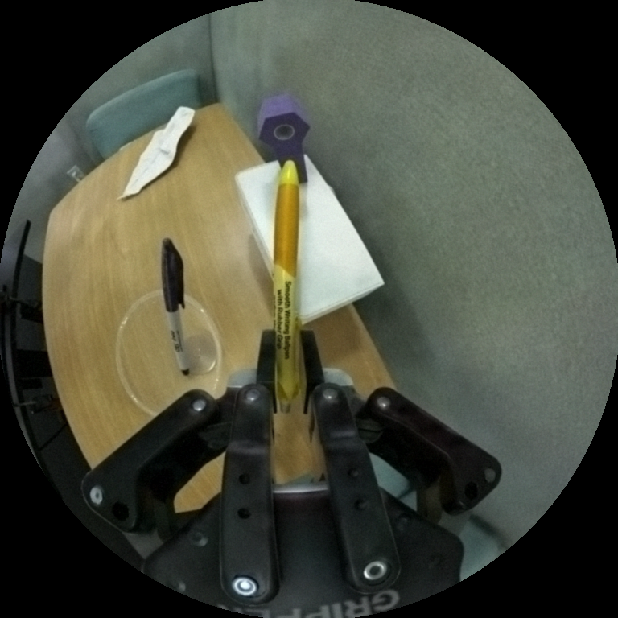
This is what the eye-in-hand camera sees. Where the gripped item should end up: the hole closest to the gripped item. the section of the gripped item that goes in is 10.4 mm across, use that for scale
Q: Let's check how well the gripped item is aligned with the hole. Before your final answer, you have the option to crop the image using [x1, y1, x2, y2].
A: [220, 100, 360, 240]
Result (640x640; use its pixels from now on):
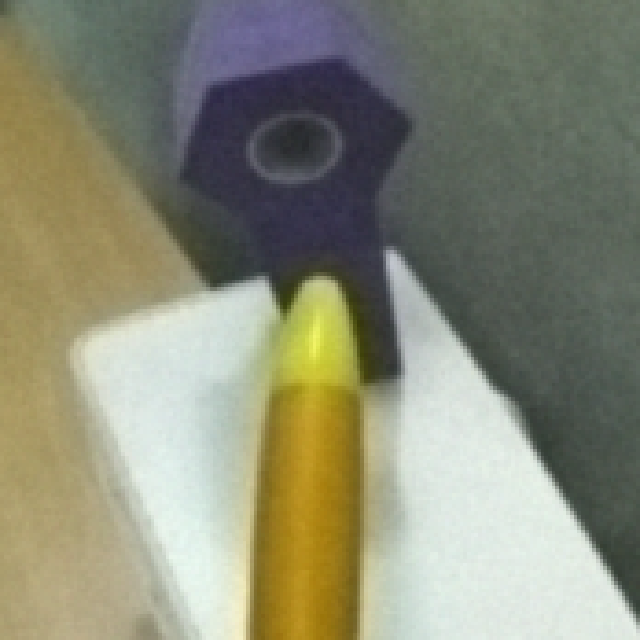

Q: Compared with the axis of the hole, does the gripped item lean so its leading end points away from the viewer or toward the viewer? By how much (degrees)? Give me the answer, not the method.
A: toward, 16 deg

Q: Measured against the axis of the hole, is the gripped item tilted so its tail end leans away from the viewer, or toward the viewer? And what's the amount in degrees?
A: away, 16 deg

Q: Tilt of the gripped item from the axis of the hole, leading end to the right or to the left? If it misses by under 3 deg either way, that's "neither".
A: right

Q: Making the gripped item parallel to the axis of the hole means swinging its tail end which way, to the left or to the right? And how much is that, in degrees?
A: right, 11 deg

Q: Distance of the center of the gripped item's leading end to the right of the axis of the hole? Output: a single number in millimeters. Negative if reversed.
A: 0.1

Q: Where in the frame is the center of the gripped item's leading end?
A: (320, 284)

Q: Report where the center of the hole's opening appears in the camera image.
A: (295, 148)

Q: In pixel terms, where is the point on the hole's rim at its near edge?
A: (289, 117)

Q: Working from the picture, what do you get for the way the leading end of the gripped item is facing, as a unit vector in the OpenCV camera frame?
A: [0.02, -0.99, -0.14]

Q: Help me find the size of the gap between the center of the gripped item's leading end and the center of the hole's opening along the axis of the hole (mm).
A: 31.6 mm

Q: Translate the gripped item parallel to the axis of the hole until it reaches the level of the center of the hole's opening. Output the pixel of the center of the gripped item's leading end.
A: (295, 146)

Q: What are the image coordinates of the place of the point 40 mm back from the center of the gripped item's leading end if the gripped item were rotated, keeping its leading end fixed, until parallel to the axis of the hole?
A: (368, 554)

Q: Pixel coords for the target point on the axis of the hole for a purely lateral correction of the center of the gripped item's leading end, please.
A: (320, 287)
